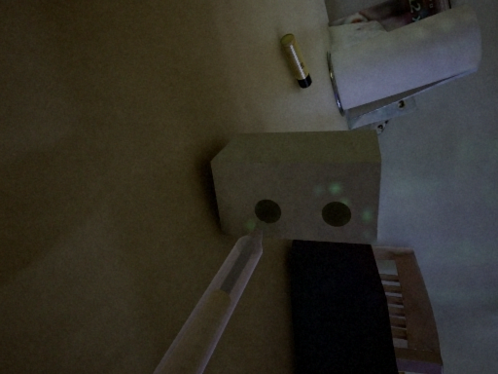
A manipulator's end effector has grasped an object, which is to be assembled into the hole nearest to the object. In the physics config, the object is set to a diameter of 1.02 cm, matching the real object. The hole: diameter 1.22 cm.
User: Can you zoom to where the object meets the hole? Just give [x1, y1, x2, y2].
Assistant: [200, 180, 320, 300]
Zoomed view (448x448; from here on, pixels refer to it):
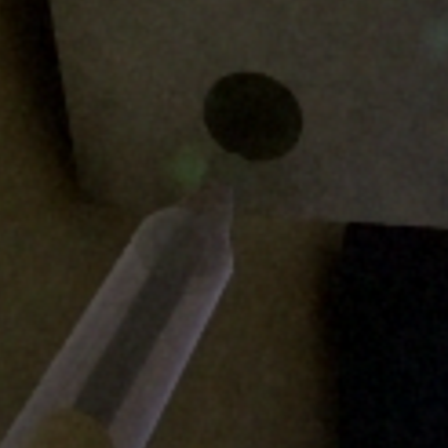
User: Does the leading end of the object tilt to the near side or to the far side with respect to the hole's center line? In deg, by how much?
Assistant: 1° to the far side
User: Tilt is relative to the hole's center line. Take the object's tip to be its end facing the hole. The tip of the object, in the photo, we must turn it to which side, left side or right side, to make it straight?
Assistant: left
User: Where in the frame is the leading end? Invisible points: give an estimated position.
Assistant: (229, 172)
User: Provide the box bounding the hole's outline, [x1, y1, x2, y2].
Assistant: [202, 72, 303, 161]
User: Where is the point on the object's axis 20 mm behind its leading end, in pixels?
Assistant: (171, 274)
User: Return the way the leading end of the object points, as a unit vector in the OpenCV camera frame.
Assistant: [0.31, -0.40, 0.86]
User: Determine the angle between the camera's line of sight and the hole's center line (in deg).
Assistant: 33
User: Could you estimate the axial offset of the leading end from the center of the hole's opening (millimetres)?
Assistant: 12.9
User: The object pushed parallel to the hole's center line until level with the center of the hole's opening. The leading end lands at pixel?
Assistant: (254, 114)
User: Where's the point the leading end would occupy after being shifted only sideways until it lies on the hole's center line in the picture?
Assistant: (226, 174)
